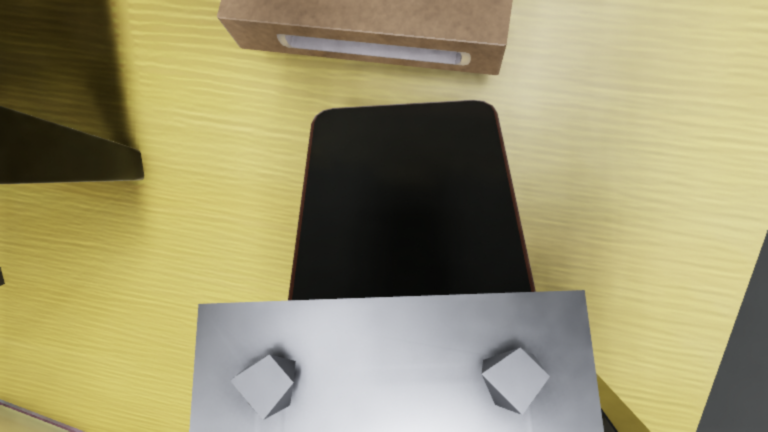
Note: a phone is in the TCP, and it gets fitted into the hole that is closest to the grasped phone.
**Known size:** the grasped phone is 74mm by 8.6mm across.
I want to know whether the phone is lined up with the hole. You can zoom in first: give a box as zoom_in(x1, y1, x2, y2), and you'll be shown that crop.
zoom_in(260, 20, 650, 410)
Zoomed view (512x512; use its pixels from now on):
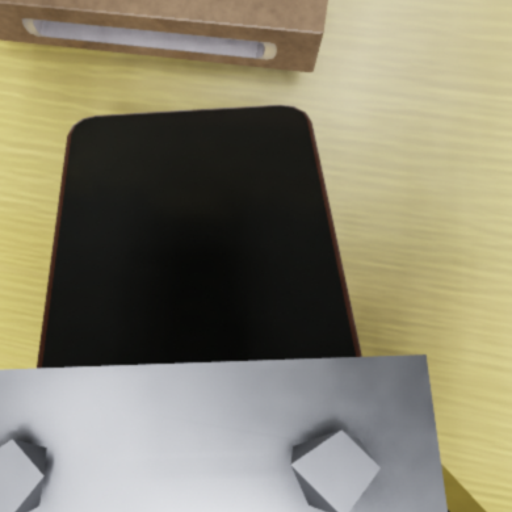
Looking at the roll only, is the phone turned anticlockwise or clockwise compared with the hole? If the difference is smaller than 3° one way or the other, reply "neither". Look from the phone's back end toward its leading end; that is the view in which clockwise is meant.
neither
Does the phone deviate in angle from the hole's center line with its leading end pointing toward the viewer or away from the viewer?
away
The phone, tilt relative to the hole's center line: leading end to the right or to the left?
left
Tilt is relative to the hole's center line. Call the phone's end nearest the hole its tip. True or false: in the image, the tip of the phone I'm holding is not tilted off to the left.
False
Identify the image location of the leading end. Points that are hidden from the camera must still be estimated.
(187, 117)
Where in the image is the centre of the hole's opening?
(146, 39)
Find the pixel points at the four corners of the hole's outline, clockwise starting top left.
(30, 19), (265, 42), (263, 58), (39, 35)
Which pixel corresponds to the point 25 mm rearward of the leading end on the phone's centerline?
(190, 176)
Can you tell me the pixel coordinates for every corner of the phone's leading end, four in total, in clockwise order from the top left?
(81, 113), (295, 101), (293, 121), (85, 133)
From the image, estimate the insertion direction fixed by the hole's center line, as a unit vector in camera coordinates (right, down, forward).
[0.17, -0.97, 0.17]
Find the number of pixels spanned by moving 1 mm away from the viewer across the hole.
1.6
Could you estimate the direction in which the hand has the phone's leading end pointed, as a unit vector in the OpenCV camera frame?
[0.00, -0.80, 0.59]
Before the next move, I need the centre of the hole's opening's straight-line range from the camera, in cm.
20.9 cm
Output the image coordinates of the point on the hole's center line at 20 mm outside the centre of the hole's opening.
(135, 97)
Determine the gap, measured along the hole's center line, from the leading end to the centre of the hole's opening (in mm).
23.8
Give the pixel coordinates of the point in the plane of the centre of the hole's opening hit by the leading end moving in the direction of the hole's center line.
(200, 47)
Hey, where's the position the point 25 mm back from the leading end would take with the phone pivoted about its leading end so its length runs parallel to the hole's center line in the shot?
(174, 194)
